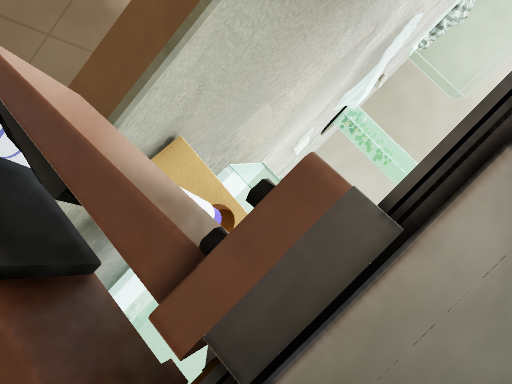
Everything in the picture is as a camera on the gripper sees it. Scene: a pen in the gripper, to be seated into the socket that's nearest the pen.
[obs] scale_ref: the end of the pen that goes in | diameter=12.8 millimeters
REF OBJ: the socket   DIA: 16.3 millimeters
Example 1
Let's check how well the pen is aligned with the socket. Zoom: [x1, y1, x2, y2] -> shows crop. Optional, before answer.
[160, 170, 260, 270]
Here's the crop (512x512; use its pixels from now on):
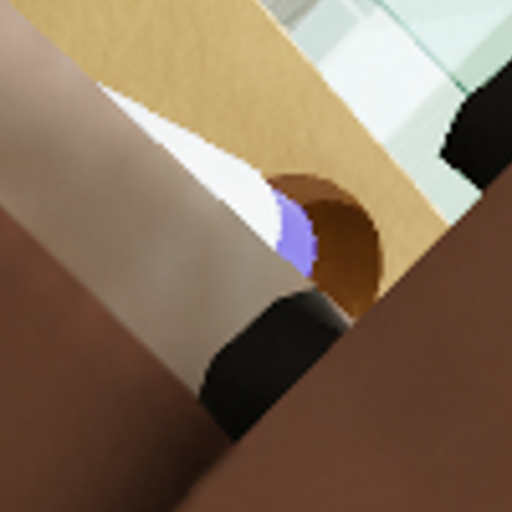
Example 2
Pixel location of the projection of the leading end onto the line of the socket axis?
[282, 261]
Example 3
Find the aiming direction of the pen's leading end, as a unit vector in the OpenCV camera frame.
[0.36, 0.29, 0.88]
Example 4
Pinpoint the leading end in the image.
[258, 256]
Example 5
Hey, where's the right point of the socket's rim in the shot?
[384, 264]
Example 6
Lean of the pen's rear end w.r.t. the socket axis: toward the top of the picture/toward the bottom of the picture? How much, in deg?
Can't tell exactly from this view: somewhere between 34° up and 48° down. A closer look or another angle would help.
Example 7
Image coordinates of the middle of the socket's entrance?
[293, 264]
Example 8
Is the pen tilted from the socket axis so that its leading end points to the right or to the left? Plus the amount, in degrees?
Hard to tell from this view: probably between 43° left and 38° right. A closer look or another angle would help.
